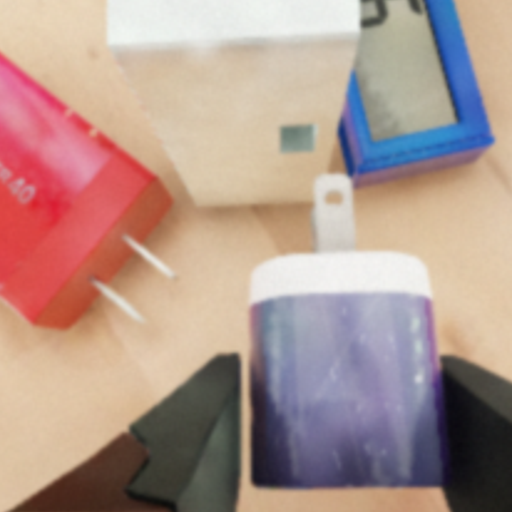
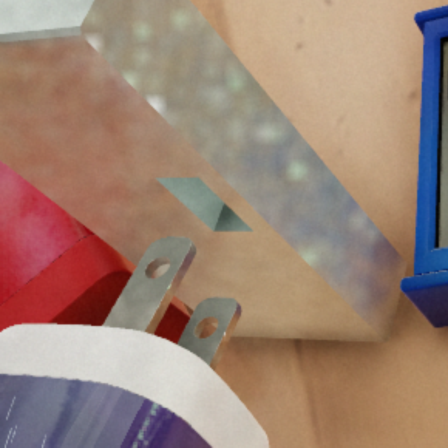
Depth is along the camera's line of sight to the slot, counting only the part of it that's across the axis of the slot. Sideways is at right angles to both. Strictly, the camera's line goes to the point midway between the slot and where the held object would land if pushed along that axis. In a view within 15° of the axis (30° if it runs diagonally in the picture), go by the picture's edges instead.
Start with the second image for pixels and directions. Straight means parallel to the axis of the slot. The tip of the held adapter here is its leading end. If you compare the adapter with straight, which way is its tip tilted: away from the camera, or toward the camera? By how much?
Away from the camera, 7.4 degrees

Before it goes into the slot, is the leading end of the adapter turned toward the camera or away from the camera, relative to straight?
away

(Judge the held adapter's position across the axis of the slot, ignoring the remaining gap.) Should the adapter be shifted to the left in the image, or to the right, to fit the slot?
It should be shifted to the left.

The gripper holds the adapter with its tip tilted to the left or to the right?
The tip is tilted to the right.

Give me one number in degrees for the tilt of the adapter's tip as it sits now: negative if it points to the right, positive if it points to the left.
-6.6°

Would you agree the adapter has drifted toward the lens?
Yes

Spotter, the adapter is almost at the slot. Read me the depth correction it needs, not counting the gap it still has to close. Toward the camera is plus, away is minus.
-5.2 mm
